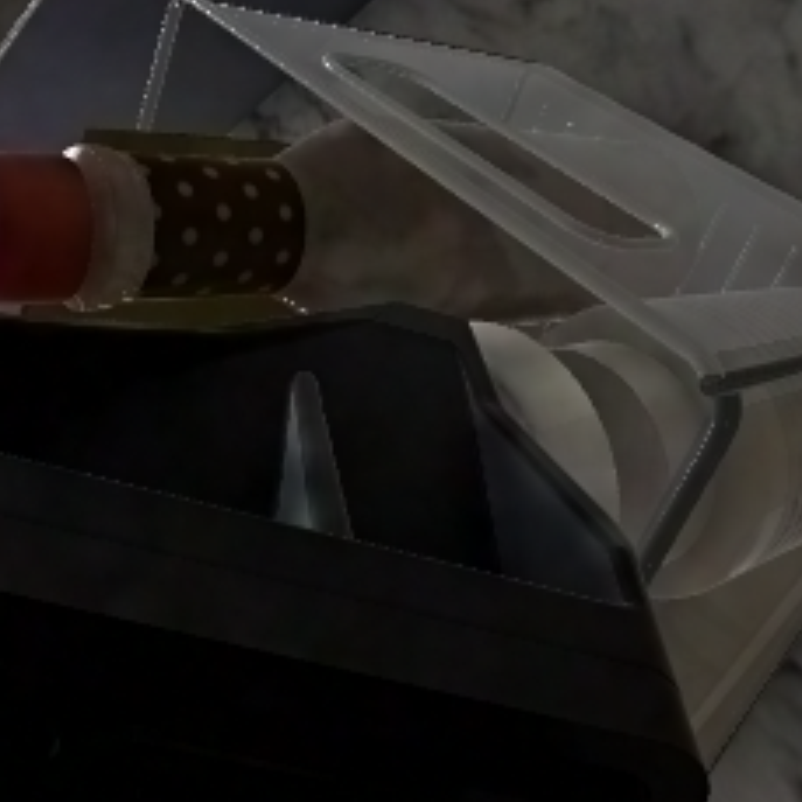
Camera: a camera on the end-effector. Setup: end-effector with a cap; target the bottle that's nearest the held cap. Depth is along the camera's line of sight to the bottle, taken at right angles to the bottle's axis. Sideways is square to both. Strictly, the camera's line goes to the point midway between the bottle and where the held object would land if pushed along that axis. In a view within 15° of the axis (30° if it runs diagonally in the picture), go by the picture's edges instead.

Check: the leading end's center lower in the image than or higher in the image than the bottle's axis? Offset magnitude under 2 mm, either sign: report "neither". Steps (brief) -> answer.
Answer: Leading end at (492, 466), bottle at (563, 466)
Gap along the axis ≈ 17.1 mm
Pushed straight on, it lands at (558, 449)
Its miss has a component of 18.1 px toward the top of the picture
Scale that way ≈ 6.12 px/mm
Offset = 18.1 / 6.12 = 3.0 mm
So: higher

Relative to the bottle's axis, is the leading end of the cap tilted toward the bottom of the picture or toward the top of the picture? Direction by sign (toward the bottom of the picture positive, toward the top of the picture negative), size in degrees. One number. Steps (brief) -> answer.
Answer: Leading end at (492, 466)
10 mm back along its center line: (450, 481)
If it were straight, that would be at (448, 477)
The difference has a component of 4.3 px toward the bottom of the picture
At about 6.85 px/mm, that's 4.3 / 6.85 = 0.6 mm
Its back end leans asin(0.6 / 10) = 3° that way, so its leading end points toward the top of the picture
So: -3
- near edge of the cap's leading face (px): (610, 433)
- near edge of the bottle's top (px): (663, 440)
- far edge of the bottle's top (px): (479, 488)
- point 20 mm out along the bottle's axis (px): (485, 488)
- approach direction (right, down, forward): [0.74, 0.00, 0.68]
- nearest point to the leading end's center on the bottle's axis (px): (497, 485)
